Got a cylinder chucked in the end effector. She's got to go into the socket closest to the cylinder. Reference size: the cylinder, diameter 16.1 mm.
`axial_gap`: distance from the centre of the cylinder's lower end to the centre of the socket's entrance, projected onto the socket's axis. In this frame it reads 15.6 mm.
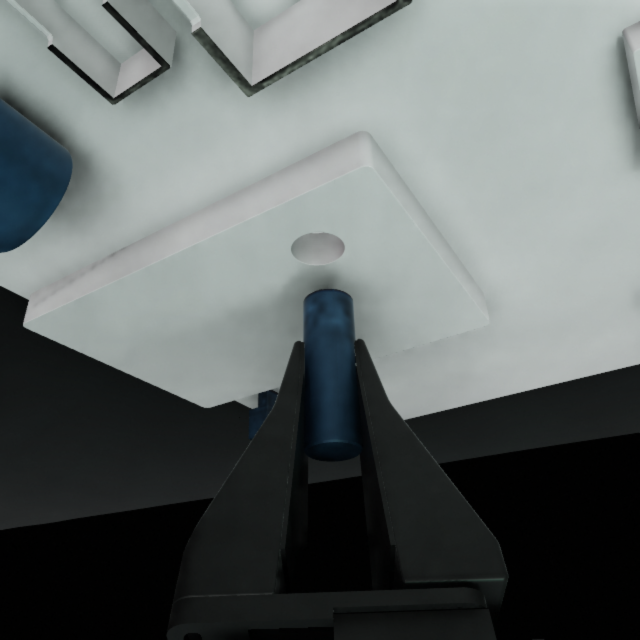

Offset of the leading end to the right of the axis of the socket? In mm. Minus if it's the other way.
3
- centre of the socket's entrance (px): [317, 249]
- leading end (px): [328, 302]

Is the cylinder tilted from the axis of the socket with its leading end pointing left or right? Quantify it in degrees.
1 degree right
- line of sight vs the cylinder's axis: 55 degrees
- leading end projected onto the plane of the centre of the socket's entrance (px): [326, 262]
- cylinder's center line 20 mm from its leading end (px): [330, 357]
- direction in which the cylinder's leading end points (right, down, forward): [-0.02, -0.84, 0.54]

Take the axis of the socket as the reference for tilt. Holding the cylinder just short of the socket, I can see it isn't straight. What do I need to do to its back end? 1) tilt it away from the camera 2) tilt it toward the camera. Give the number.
1

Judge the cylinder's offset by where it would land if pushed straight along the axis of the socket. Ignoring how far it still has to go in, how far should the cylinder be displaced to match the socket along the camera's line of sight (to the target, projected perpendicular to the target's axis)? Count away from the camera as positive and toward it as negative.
-7 mm

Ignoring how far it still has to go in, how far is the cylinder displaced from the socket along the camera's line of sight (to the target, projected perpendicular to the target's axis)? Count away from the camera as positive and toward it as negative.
+7 mm
